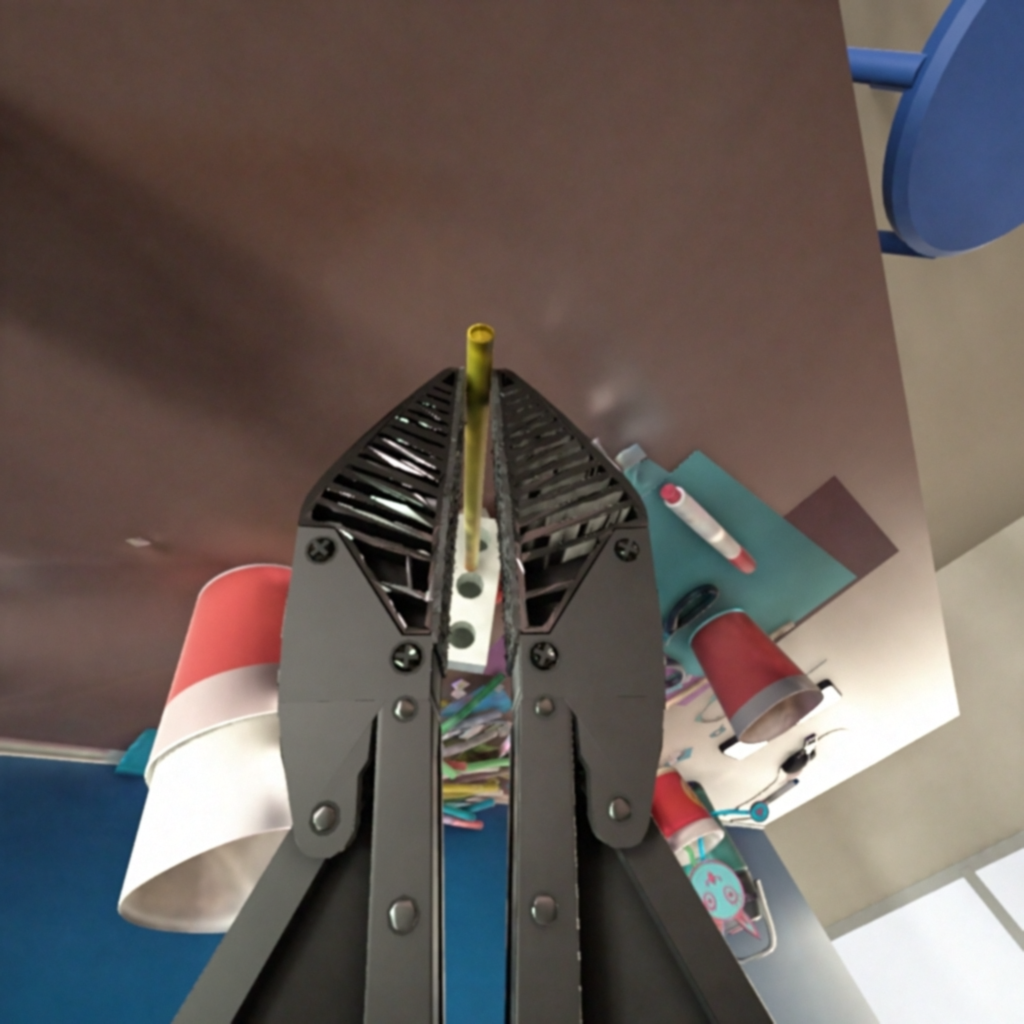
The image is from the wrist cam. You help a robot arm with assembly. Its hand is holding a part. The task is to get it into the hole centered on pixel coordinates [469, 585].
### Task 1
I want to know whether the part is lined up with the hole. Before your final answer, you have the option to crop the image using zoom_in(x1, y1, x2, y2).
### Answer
zoom_in(430, 520, 540, 630)
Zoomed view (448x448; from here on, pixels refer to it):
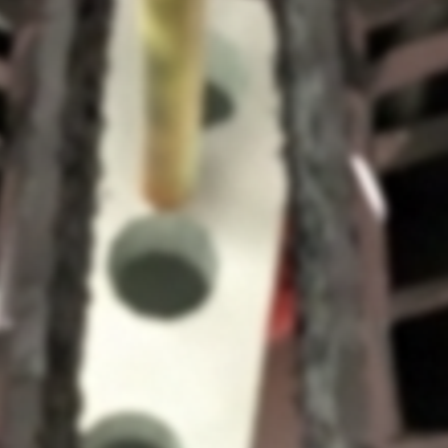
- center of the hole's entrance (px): [162, 266]
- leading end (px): [167, 186]
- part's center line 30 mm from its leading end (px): [173, 53]
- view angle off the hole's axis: 14°
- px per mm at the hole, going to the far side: 9.6
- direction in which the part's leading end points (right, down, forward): [-0.08, 0.49, 0.87]

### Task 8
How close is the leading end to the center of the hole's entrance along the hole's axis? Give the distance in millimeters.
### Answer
Hard to tell when looking along the axis: probably 0 to 15 mm. A side view would help.
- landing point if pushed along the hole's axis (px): [167, 188]

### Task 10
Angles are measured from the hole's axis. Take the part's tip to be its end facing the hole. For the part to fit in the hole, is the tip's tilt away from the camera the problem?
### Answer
No

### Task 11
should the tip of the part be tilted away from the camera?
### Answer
yes

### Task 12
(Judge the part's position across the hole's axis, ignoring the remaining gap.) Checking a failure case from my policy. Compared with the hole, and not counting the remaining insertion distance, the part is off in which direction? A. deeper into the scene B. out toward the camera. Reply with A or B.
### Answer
A

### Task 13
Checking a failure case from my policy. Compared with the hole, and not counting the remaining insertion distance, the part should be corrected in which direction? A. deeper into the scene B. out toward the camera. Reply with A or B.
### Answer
B
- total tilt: 8°
